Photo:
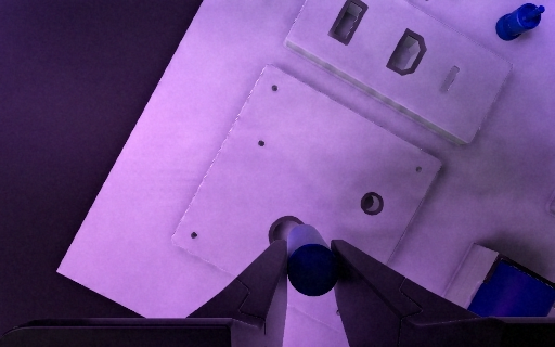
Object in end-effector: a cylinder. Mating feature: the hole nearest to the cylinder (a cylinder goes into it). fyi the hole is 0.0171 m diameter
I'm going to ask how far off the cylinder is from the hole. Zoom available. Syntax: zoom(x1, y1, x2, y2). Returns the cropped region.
zoom(220, 170, 370, 320)
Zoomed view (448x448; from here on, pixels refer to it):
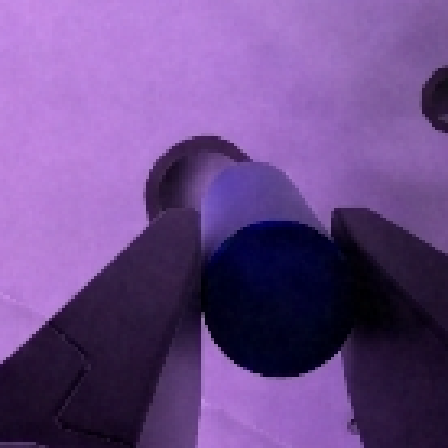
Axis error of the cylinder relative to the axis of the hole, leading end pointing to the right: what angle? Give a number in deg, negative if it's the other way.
4
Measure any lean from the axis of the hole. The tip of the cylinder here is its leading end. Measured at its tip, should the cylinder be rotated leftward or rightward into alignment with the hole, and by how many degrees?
Leftward, 4°
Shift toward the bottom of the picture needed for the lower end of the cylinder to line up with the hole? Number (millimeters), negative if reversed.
3.6
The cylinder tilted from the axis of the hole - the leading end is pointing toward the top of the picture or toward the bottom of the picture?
Down
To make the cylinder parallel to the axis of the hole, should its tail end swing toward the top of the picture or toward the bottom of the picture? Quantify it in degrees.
5° down
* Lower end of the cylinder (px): [252, 212]
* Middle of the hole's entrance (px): [204, 197]
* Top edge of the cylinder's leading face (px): [252, 160]
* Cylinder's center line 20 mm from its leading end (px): [260, 238]
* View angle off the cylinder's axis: 10°
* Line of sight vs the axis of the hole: 14°
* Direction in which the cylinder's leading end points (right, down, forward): [0.04, 0.05, 1.00]
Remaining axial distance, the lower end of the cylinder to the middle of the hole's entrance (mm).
Unclear from nearly end-on: roughly 17 to 35 mm. A look from the side would help.
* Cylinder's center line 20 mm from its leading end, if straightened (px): [271, 251]
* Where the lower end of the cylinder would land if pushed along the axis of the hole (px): [235, 177]
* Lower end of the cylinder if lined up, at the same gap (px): [216, 235]
